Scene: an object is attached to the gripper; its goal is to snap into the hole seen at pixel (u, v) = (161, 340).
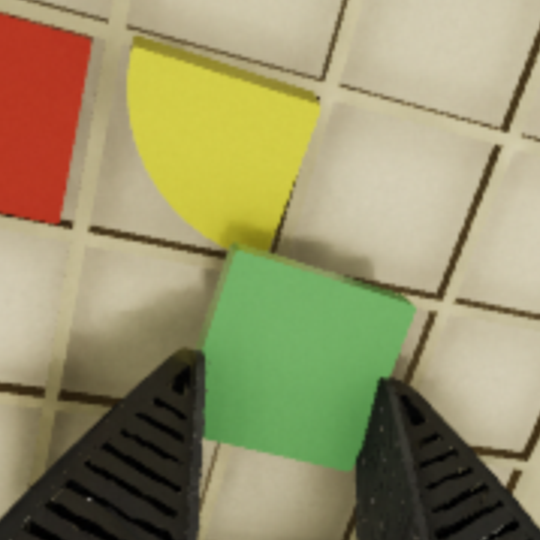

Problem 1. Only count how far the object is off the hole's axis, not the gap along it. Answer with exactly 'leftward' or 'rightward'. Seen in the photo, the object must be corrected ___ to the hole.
leftward
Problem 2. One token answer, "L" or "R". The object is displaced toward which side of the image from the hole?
R
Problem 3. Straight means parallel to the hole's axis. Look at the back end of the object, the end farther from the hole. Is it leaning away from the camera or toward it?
Toward it
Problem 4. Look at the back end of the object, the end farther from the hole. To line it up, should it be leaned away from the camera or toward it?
Away
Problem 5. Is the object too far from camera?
No
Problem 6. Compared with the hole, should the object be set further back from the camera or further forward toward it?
Further back
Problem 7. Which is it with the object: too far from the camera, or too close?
Too close to the camera, 5.3 mm.
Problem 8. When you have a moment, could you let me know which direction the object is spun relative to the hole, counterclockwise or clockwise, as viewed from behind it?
Clockwise
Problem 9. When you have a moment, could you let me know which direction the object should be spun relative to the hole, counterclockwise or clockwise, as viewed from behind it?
Counterclockwise
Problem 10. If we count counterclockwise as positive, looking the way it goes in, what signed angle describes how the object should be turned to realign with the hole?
6°
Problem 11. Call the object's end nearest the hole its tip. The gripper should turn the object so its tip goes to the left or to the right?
So the tip goes to the right.
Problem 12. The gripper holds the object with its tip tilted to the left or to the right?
The tip is tilted to the left.
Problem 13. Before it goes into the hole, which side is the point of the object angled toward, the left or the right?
It's angled toward the left.
